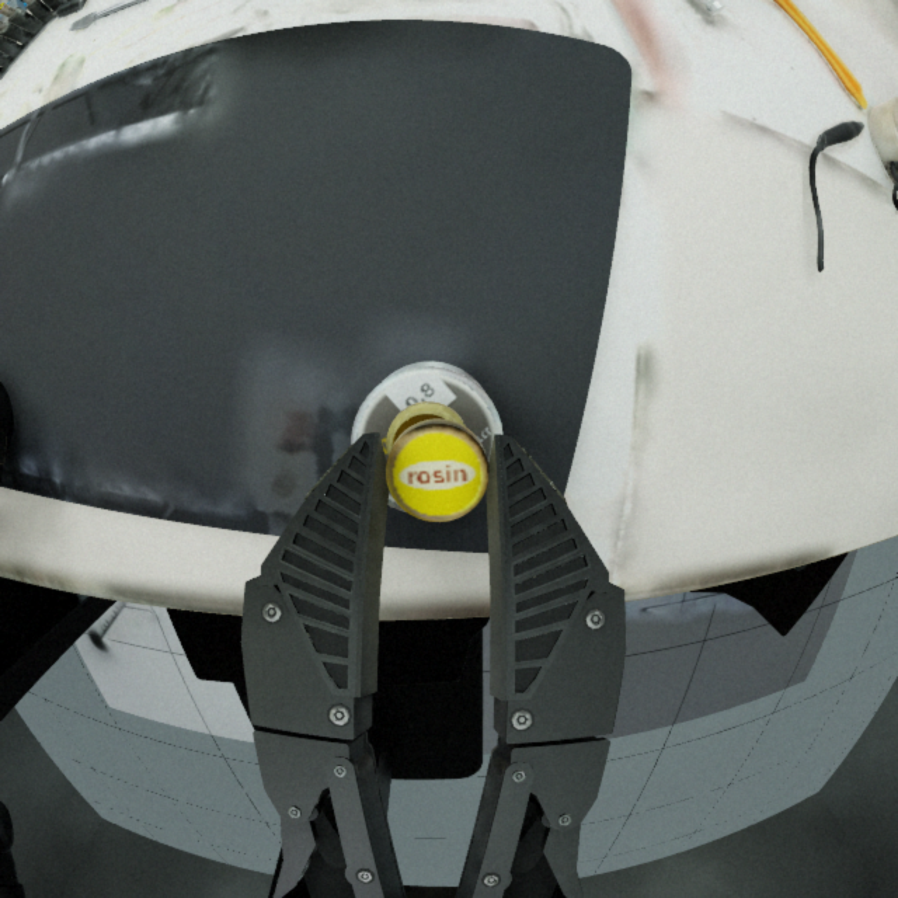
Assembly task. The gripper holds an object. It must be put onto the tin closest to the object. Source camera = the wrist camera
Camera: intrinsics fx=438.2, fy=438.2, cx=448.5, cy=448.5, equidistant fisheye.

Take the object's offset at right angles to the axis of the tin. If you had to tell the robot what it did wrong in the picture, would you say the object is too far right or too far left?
I'd say it's too far right.
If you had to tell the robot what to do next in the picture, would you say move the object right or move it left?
I'd say move it left.
